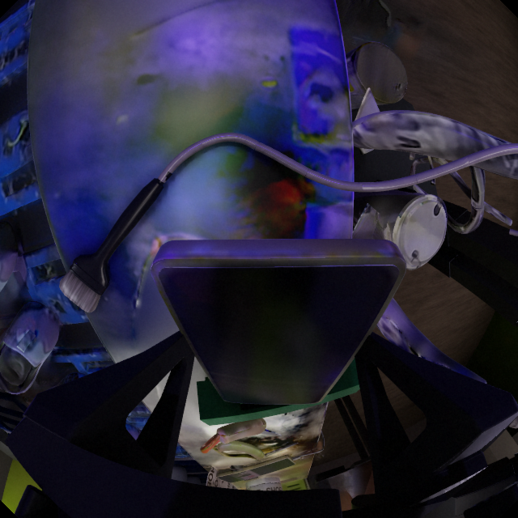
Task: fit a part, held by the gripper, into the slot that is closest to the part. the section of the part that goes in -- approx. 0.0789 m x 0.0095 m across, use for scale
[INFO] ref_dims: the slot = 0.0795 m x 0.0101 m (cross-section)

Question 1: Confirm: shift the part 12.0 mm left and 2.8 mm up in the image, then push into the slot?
Not yet. That move goes the wrong way. Turn the part 14 deg counterclockwise, as seen from its tail end. Move the part 12.0 mm right and 2.8 mm up in the image. Then push it straight in.
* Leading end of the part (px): x=272, y=399
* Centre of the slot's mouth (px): x=286, y=395
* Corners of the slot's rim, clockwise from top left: x=238, y=399, x=329, y=378, x=333, y=389, x=240, y=410
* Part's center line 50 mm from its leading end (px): x=273, y=381
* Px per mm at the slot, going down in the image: 1.1
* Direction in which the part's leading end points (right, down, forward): [0.03, 0.73, 0.68]
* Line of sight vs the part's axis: 14 deg
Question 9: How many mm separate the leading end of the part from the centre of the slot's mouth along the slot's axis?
Can't tell exactly when looking along the axis: roughly 0 to 15 mm. A side view would settle it.
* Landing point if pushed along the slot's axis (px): x=272, y=399
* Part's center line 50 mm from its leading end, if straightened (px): x=272, y=382
